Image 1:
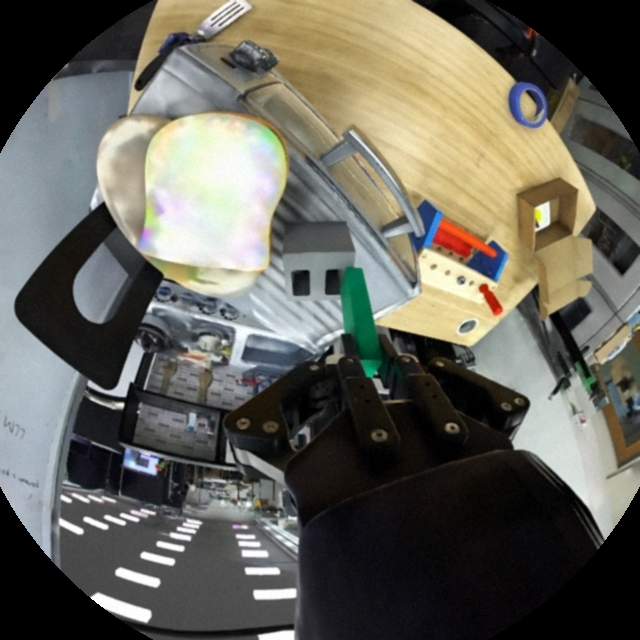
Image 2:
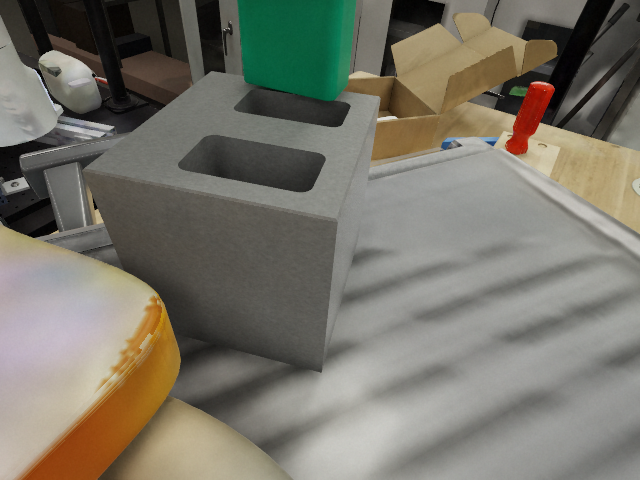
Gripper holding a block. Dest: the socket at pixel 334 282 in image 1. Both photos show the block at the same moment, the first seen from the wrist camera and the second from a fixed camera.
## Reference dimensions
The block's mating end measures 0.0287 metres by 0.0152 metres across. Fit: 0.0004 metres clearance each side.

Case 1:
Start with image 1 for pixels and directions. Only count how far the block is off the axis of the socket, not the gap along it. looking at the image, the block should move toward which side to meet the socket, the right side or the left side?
the left side
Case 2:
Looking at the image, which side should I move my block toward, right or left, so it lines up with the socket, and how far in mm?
Left, 14.7 mm
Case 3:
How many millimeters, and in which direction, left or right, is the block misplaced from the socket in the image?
14.7 mm, right
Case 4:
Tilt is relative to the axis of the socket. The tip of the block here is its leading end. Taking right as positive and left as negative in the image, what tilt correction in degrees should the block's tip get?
-2°
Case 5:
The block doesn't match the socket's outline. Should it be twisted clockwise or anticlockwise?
anticlockwise
